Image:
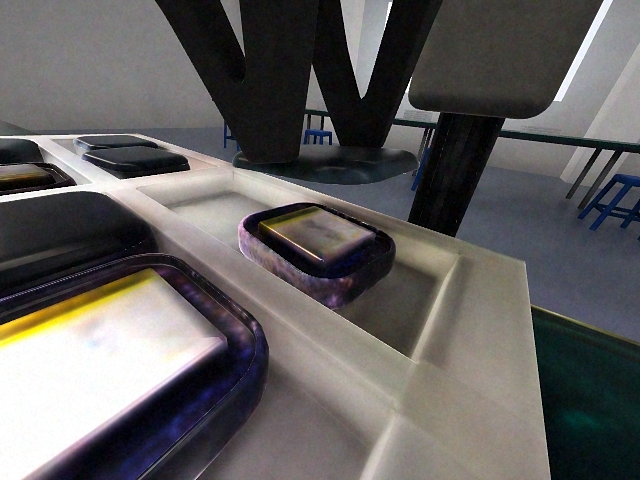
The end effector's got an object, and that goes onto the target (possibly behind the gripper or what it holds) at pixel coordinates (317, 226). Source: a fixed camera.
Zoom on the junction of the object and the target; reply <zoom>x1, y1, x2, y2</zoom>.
<zoom>190, 90, 460, 360</zoom>
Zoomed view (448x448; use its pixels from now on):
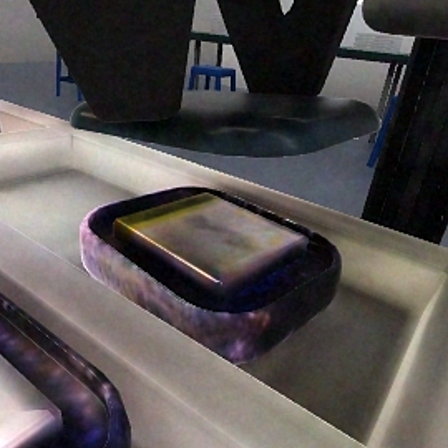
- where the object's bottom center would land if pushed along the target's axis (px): [212, 225]
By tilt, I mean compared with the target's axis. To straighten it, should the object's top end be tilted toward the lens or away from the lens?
Toward the lens, 3.8 degrees.
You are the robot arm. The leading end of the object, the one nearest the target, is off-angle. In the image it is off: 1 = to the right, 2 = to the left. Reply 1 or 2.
1
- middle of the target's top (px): [211, 225]
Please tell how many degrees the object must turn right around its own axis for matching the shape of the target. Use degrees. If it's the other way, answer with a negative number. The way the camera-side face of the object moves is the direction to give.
-2.6
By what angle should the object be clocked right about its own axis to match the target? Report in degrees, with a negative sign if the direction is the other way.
-2.6
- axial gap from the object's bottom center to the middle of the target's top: 19.4 mm
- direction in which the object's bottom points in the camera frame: [0.00, 0.90, 0.44]
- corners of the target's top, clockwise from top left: [109, 217], [206, 188], [312, 234], [220, 284]
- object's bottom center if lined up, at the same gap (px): [220, 124]
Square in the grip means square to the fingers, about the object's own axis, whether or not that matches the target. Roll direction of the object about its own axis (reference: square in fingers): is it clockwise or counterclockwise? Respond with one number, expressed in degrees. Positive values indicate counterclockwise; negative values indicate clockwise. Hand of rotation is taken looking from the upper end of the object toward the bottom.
-0.7
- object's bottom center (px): [221, 124]
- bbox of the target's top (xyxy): [109, 188, 312, 284]
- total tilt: 6.3°
